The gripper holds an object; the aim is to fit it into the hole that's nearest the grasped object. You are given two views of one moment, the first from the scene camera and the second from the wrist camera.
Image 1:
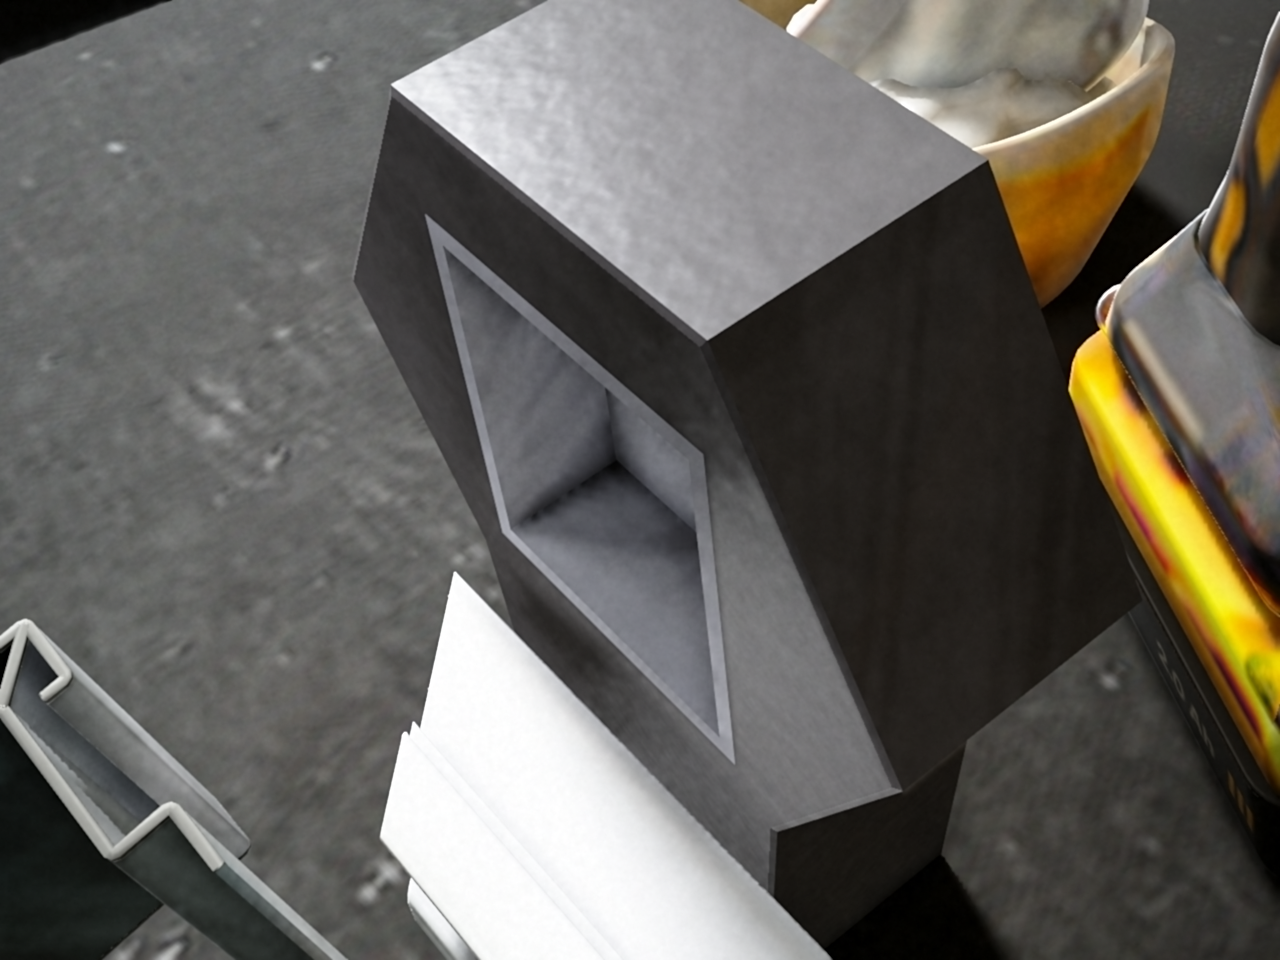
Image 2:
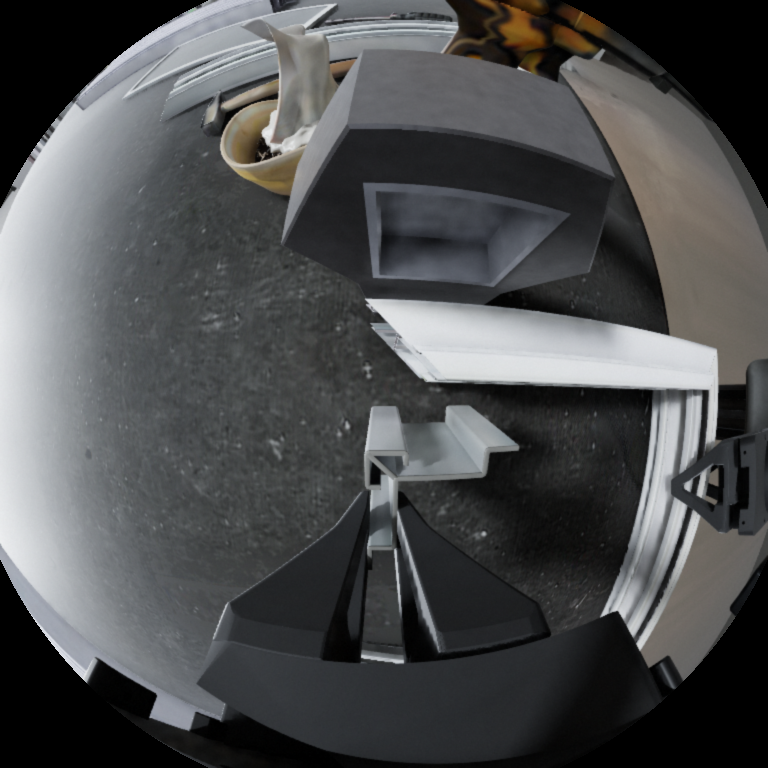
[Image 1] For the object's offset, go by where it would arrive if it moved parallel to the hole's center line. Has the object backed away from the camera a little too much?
Yes
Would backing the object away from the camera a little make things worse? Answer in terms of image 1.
Yes
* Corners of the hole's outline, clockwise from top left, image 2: [375, 191], [556, 217], [490, 283], [379, 275]
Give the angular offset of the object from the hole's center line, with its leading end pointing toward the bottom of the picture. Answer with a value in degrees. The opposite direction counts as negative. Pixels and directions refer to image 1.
-7
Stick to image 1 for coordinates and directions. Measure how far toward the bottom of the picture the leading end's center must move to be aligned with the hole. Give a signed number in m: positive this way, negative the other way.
-0.0082
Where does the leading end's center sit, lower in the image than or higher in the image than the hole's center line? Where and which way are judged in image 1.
Lower
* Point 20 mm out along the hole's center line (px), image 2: [452, 300]
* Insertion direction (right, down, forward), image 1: [0.78, -0.52, 0.35]
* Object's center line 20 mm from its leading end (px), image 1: [97, 926]
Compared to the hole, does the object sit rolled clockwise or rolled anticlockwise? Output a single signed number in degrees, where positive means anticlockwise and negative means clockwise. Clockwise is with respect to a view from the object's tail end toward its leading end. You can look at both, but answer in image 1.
-1
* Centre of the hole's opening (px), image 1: [586, 500]
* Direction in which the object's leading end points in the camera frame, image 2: [0.00, -0.99, -0.16]
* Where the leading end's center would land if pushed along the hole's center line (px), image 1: [588, 568]
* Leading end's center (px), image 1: [216, 821]
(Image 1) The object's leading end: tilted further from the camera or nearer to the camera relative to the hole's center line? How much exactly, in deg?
Nearer, 7°
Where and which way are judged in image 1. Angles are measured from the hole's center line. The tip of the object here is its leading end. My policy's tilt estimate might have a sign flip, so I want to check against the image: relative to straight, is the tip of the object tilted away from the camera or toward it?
The tip is tilted toward the camera.
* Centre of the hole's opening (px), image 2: [450, 248]
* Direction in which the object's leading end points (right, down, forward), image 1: [0.73, -0.64, 0.23]
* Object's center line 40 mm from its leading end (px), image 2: [425, 509]
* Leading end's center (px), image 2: [430, 422]
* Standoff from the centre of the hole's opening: 0.0629 m
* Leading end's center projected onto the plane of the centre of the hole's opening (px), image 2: [433, 267]
